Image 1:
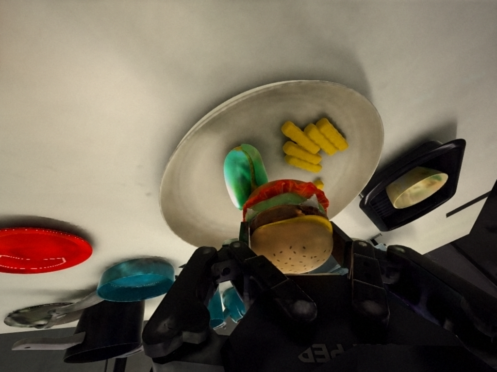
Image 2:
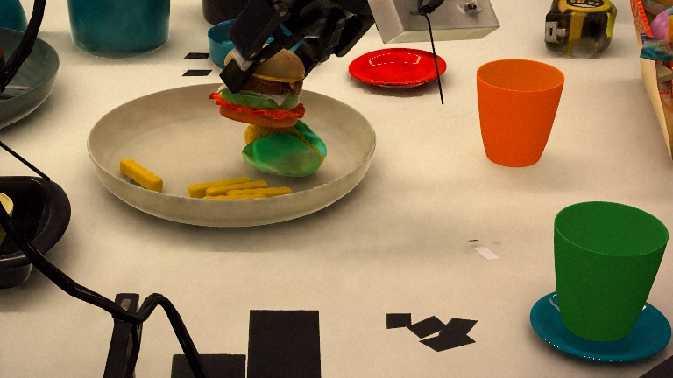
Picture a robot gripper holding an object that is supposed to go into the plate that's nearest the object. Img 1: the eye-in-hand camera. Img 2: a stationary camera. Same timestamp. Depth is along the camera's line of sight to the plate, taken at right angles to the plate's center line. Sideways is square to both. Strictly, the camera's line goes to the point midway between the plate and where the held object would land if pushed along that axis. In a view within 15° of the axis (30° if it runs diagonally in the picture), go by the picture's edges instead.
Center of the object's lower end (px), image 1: (281, 201)
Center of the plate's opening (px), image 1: (277, 200)
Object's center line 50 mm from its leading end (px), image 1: (289, 251)
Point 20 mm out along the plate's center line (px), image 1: (284, 213)
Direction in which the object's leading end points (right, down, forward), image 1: [-0.01, -0.75, 0.66]
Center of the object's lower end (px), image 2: (257, 118)
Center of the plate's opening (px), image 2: (233, 135)
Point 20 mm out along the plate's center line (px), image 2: (232, 114)
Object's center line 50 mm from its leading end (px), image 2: (265, 60)
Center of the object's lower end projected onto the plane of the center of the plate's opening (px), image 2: (258, 140)
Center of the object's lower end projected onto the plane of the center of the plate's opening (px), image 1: (274, 187)
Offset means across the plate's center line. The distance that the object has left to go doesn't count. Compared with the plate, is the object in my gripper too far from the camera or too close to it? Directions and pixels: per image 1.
It's too close to the camera.
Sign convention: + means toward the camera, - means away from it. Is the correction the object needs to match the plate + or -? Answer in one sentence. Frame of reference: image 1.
The correction is -.
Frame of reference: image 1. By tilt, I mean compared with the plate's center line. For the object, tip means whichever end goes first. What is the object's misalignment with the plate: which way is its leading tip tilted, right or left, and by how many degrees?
Right, 14 degrees
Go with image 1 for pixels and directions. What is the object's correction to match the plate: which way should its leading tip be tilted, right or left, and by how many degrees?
Left, 14 degrees
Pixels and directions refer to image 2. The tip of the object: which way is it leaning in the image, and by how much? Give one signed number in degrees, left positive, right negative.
8°
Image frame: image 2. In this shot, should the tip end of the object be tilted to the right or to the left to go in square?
It should be tilted to the right.
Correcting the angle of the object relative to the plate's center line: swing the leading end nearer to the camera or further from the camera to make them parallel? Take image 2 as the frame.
Further
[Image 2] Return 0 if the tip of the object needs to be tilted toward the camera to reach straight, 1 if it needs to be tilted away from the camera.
1
